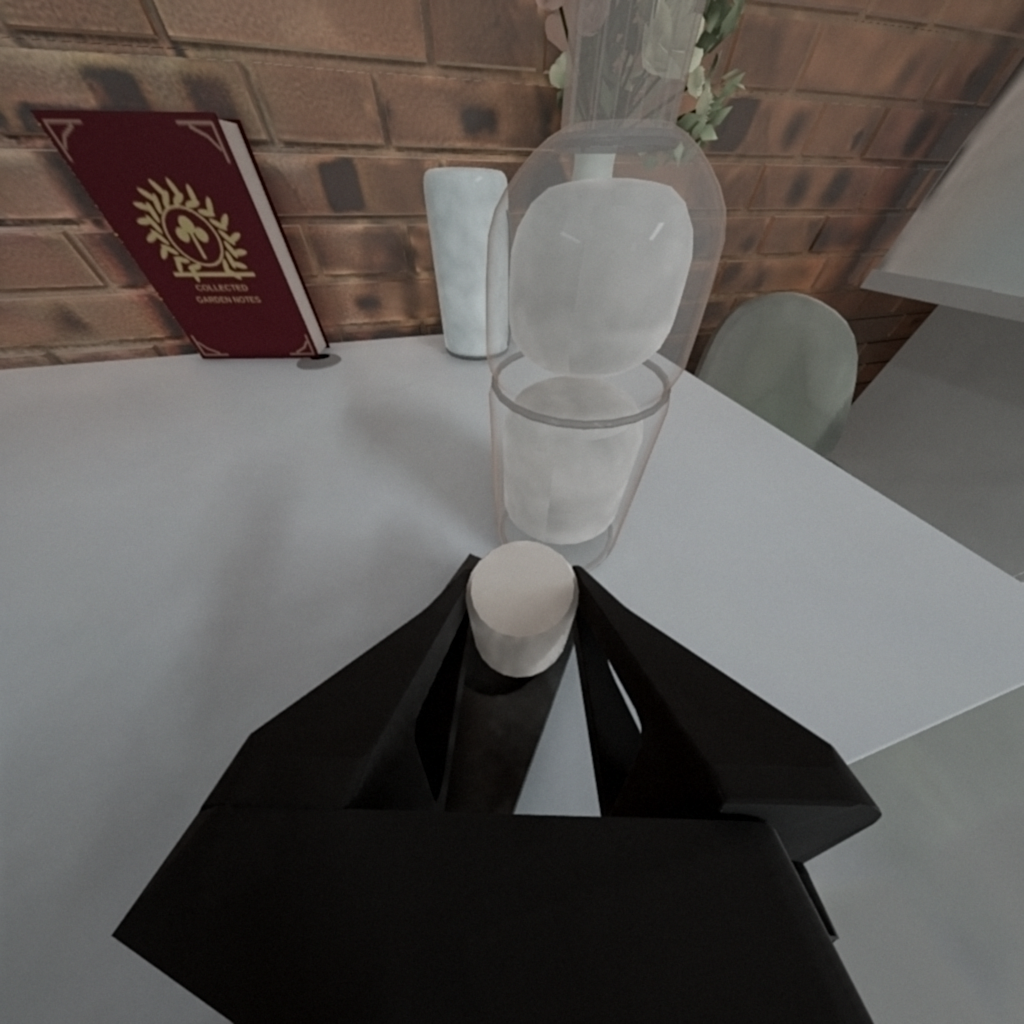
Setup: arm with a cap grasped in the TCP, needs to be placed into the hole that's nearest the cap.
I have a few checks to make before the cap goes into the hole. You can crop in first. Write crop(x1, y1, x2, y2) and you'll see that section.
crop(390, 530, 610, 750)
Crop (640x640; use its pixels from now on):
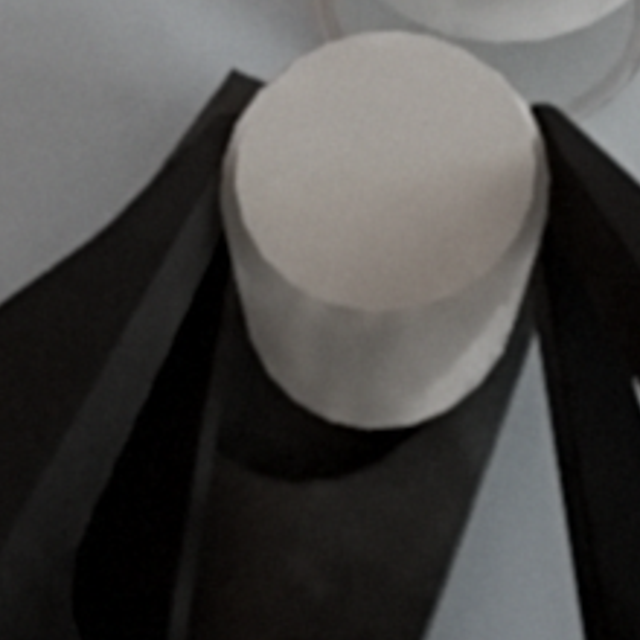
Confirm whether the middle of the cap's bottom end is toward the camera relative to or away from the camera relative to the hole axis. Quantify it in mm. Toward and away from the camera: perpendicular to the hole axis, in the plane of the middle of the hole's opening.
0 mm
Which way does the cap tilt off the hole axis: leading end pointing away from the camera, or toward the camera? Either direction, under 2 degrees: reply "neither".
neither
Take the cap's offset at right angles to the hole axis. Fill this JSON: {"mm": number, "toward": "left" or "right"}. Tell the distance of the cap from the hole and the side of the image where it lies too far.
{"mm": 9, "toward": "right"}
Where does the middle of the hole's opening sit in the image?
(315, 310)
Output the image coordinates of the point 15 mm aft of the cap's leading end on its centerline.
(382, 218)
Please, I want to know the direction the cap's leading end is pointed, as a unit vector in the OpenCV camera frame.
[0.01, 0.69, 0.73]
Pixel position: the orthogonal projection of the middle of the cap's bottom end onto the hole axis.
(312, 269)
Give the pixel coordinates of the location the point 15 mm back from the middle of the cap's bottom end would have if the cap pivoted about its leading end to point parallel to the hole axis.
(384, 218)
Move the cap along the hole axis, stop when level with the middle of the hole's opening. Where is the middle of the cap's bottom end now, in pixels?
(378, 312)
